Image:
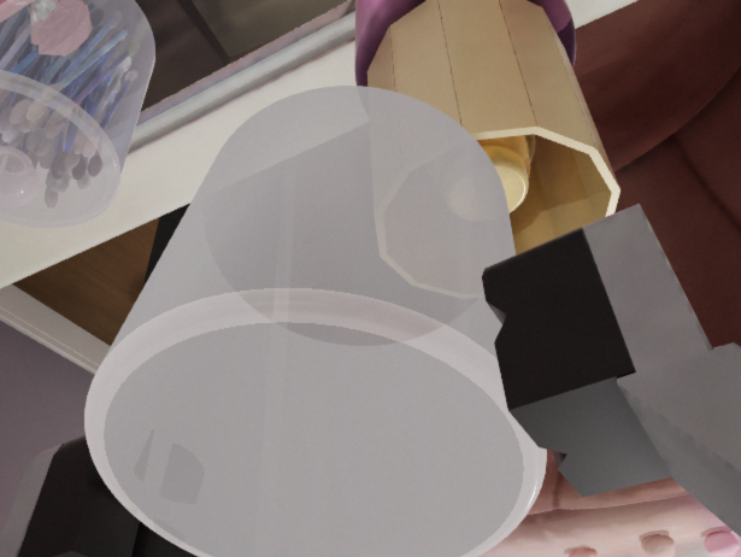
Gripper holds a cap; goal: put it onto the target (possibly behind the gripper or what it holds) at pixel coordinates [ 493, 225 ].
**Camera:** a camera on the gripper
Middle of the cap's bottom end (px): (354, 234)
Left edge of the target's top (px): (373, 241)
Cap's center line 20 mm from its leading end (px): (342, 315)
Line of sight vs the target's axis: 48 deg
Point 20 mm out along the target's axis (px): (512, 317)
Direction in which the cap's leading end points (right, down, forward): [0.07, -0.62, 0.78]
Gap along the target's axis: 8.2 mm
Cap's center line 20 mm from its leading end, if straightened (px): (356, 337)
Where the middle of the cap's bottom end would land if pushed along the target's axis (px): (353, 198)

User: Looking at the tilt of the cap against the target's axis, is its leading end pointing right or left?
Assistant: Right

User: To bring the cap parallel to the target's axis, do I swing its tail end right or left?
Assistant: Right

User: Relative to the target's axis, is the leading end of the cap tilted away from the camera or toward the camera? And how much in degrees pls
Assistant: 14 deg away

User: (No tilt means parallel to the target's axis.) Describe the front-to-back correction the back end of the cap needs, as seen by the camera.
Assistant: Leaning away from the camera

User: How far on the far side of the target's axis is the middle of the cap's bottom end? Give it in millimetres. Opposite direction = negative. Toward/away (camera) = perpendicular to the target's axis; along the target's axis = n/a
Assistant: -11.0

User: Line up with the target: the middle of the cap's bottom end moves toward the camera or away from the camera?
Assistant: Away

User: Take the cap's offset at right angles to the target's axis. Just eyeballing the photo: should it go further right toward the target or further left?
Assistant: It should go further right.

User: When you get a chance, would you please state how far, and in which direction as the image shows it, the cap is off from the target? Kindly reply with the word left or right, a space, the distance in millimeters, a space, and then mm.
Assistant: left 23.4 mm
